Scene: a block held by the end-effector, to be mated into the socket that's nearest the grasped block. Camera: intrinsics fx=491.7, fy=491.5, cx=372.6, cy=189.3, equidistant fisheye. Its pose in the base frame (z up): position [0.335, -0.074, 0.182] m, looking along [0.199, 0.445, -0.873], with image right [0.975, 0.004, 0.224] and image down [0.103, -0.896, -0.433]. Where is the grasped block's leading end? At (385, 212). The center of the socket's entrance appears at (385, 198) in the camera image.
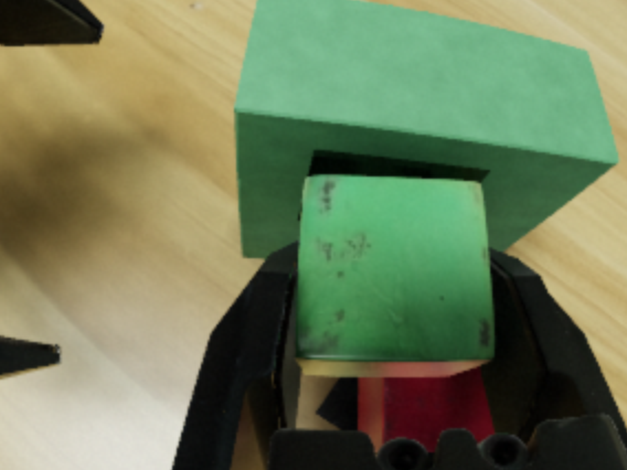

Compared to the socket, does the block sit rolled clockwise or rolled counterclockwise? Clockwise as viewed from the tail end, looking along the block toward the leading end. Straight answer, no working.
Counterclockwise
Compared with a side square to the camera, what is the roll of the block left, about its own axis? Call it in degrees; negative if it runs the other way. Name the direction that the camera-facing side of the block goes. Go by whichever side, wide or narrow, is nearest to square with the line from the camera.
-7
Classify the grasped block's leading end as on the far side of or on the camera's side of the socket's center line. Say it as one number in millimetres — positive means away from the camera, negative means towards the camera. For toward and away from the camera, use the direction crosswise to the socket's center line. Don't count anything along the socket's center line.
-8.3
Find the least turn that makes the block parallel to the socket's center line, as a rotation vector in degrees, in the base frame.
[0, 0, 0]
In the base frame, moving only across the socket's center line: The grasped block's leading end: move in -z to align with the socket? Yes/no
Yes
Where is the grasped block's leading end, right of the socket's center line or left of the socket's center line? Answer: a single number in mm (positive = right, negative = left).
0.0
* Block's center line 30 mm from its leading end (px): (386, 330)
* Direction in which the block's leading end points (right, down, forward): [0.00, -0.90, 0.44]
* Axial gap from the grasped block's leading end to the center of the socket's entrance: 7.7 mm
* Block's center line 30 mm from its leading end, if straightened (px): (386, 330)
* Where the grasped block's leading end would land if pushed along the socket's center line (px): (385, 185)
